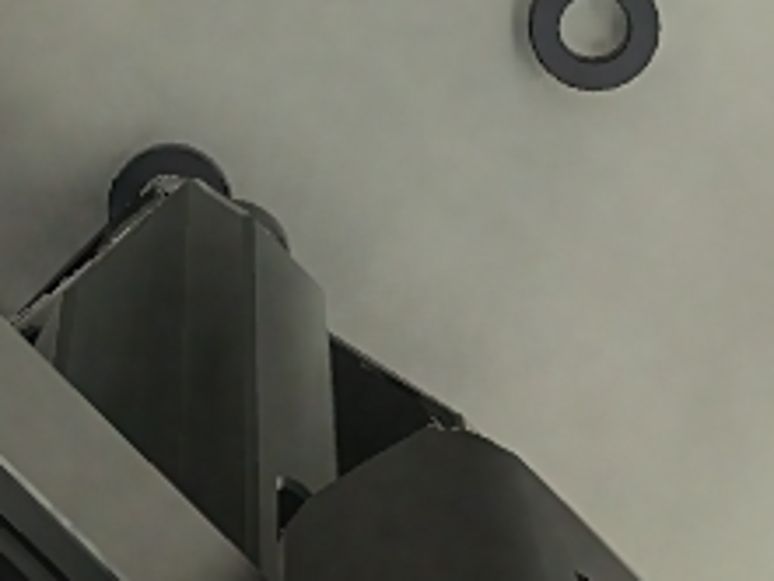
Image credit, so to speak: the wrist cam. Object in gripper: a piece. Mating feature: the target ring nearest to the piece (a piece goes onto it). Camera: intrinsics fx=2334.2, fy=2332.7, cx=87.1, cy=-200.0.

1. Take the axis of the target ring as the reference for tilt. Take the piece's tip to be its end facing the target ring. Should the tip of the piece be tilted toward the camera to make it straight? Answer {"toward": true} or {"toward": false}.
{"toward": false}

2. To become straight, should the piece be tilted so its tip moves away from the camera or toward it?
It should be tilted so its tip moves away from the camera.

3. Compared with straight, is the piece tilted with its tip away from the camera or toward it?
It's tilted with its tip toward the camera.

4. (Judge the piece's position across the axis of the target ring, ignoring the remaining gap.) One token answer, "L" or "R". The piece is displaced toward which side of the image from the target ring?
R

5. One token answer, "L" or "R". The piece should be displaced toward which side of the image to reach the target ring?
L

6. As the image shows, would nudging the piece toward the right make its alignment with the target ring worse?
Yes

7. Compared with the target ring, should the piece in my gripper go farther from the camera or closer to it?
It should go closer to the camera.

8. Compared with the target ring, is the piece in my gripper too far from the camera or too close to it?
It's too far from the camera.
